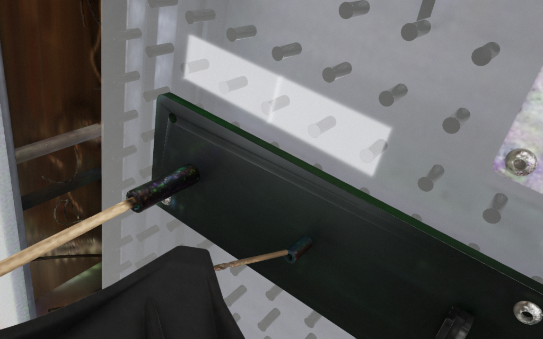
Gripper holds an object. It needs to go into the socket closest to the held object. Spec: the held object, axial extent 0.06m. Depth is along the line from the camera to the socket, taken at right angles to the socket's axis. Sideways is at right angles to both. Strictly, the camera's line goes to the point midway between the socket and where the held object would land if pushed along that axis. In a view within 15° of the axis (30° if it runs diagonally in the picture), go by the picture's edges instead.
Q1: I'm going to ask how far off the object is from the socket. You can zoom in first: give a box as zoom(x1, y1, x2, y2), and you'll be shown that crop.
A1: zoom(210, 210, 310, 310)
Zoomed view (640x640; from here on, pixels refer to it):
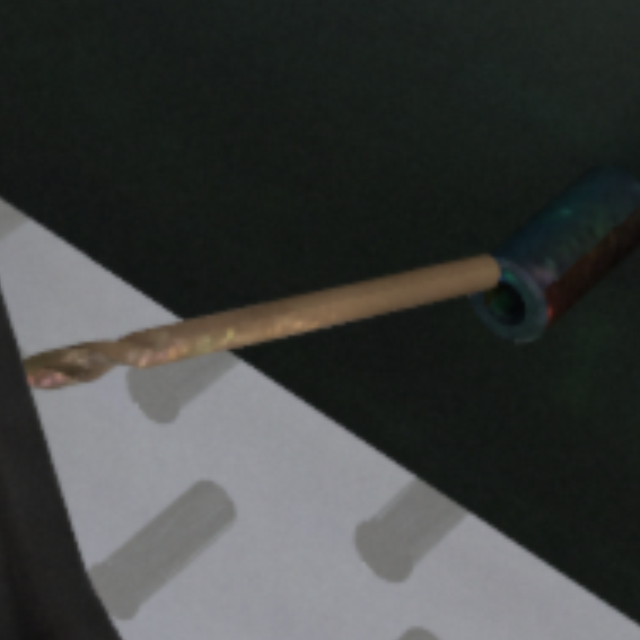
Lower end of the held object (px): (489, 271)
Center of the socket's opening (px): (504, 303)
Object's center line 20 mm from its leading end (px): (263, 322)
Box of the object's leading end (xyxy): [477, 254, 501, 288]
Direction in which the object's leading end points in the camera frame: [0.72, -0.04, 0.69]
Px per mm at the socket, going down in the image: 15.0
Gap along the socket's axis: 1.8 mm
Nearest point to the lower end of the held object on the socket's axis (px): (490, 315)
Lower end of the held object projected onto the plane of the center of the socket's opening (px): (504, 258)
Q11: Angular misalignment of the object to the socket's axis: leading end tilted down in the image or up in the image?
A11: Down
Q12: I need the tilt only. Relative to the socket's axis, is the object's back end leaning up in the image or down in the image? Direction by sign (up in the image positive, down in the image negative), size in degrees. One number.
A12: 19.4
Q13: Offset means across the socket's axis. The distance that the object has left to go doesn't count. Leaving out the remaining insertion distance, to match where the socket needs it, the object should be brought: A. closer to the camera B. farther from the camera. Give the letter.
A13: B
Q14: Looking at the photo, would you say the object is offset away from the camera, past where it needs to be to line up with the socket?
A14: No
